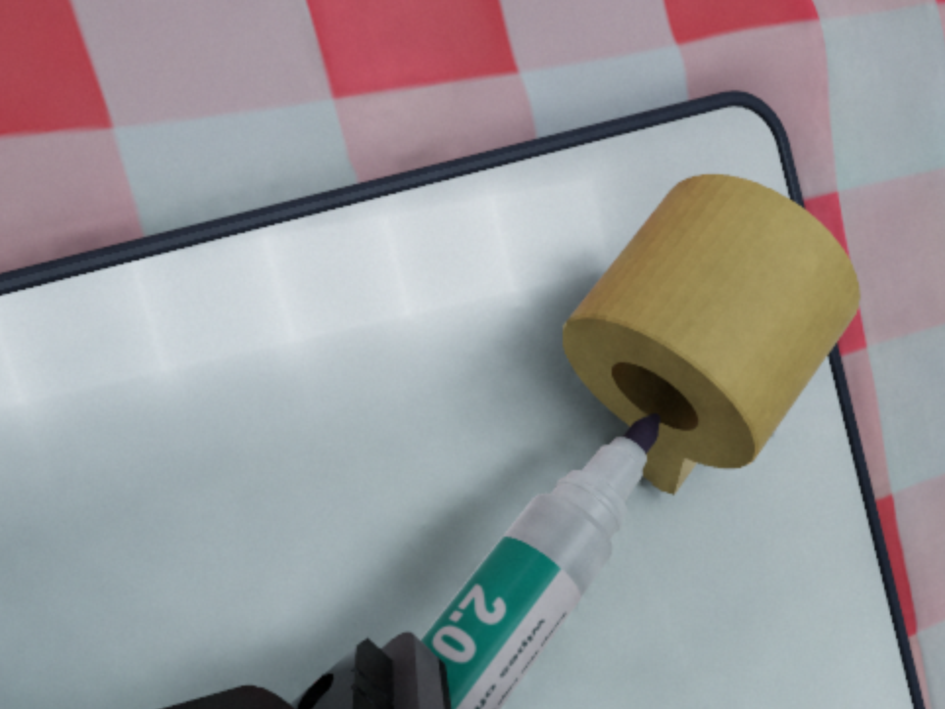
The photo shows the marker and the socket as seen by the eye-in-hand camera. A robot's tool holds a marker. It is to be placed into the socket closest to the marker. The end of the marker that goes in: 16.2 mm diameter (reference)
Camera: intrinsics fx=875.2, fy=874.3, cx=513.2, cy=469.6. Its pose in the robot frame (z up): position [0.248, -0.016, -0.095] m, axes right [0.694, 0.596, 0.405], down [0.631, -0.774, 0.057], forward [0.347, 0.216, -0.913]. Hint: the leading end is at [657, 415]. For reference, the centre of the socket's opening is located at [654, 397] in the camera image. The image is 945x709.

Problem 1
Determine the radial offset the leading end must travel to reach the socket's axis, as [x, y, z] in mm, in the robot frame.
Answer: [-2.2, 0.0, -0.8]
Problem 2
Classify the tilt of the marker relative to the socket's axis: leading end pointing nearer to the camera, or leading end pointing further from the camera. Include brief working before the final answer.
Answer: If it were straight, the marker would be seen about 69° from end-on
It's seen about 60° from end-on
Its tail end leans 69 - 60 = 9° nearer to the camera, so its leading end points further from the camera
Answer: Further
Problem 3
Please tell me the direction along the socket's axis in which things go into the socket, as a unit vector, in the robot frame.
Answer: [0.00, 1.00, 0.00]
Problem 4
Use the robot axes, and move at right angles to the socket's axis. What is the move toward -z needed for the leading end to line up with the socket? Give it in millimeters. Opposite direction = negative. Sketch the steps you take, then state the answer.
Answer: Move to the right ≈ -2.4 mm, along [0.90, 0.00, 0.44]
Move further from the camera ≈ -0.2 mm, along [0.44, 0.00, -0.90]
z: -2.4 × 0.44 + -0.2 × -0.9 = -0.9 mm
Answer: 0.9
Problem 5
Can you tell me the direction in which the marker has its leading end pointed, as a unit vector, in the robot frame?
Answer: [0.08, 0.99, -0.13]
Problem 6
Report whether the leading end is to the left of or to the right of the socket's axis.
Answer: Right
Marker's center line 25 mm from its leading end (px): [577, 519]
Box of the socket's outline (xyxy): [611, 362, 698, 430]
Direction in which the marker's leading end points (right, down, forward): [0.59, -0.72, 0.36]
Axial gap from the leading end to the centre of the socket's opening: 2.4 mm
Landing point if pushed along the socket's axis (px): [664, 405]
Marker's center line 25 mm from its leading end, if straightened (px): [575, 525]
